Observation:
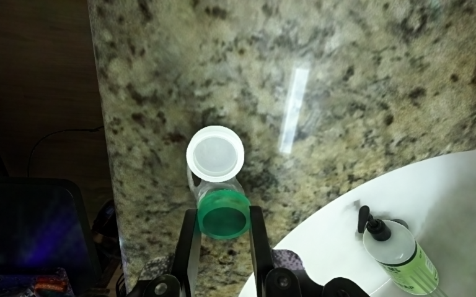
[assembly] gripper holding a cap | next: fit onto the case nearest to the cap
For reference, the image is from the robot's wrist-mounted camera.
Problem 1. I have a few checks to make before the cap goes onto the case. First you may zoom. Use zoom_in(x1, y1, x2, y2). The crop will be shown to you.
zoom_in(150, 160, 260, 270)
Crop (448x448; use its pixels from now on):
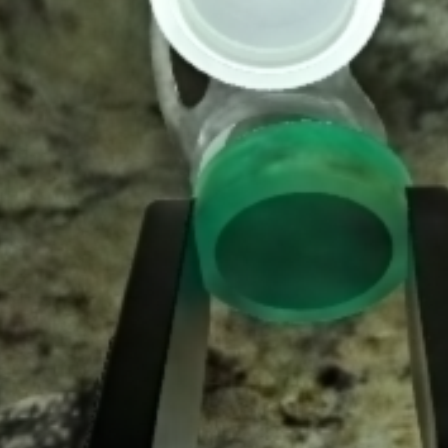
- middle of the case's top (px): [281, 182]
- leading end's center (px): [304, 200]
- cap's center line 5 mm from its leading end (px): [304, 229]
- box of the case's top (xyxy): [190, 106, 372, 253]
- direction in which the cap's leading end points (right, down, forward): [-0.06, -0.52, 0.85]
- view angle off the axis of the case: 39 deg
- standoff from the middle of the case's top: 5.9 mm
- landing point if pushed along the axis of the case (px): [305, 174]
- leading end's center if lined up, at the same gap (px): [279, 209]
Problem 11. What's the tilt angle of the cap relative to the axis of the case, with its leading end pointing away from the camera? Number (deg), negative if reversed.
-9
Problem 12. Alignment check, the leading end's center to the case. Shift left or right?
left
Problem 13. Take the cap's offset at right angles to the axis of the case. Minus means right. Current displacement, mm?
-3.4 mm
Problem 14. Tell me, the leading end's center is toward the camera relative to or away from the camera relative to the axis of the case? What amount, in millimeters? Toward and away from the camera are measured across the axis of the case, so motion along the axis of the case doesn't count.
toward, 1.7 mm
